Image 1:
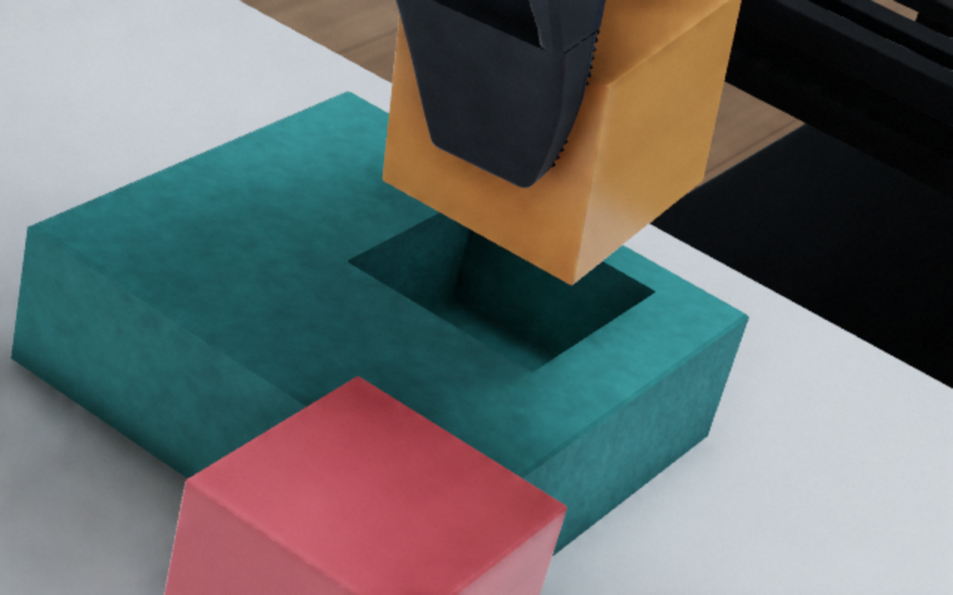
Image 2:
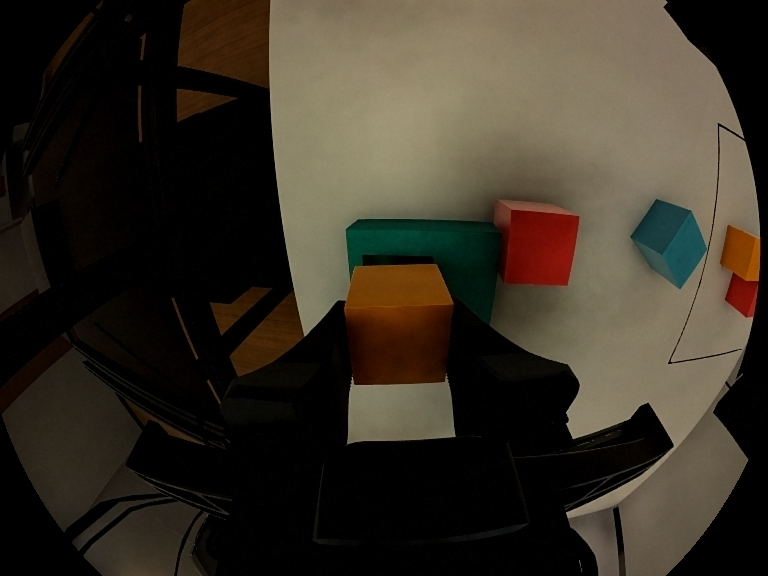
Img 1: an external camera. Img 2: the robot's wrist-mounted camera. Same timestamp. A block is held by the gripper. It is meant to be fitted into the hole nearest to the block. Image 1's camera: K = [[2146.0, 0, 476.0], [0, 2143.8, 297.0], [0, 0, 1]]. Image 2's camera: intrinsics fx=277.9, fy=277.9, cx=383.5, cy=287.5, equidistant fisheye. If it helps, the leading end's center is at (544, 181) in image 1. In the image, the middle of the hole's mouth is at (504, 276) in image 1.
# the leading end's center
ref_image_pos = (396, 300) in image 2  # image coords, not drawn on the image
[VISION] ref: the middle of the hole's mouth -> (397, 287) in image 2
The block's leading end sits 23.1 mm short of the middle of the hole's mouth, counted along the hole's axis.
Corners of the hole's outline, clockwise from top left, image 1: (346, 261), (480, 191), (656, 291), (531, 372)
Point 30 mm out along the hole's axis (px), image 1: (543, 133)
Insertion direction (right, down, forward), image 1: [-0.22, 0.82, 0.53]
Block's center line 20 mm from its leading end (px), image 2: (398, 322)
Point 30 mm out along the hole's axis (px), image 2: (390, 313)
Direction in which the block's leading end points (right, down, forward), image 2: [0.01, -0.45, 0.90]
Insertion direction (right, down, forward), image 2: [0.17, -0.43, 0.89]
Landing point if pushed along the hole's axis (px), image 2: (402, 282)
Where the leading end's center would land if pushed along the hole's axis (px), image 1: (514, 291)
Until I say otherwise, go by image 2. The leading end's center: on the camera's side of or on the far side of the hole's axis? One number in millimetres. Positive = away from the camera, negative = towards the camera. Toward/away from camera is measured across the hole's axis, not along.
-4.5
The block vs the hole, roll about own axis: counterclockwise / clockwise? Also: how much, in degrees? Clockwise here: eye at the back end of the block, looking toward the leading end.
0 degrees
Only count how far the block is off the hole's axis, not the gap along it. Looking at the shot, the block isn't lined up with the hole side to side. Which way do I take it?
Left
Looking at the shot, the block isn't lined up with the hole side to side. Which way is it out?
Right
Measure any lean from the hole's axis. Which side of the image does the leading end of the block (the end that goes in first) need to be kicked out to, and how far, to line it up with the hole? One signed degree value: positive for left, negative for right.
-9°
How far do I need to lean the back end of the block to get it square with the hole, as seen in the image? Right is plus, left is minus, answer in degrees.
-9°
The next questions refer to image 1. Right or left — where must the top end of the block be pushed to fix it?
It must be pushed to the right.
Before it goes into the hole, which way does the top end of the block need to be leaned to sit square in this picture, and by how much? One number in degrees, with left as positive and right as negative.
-5°
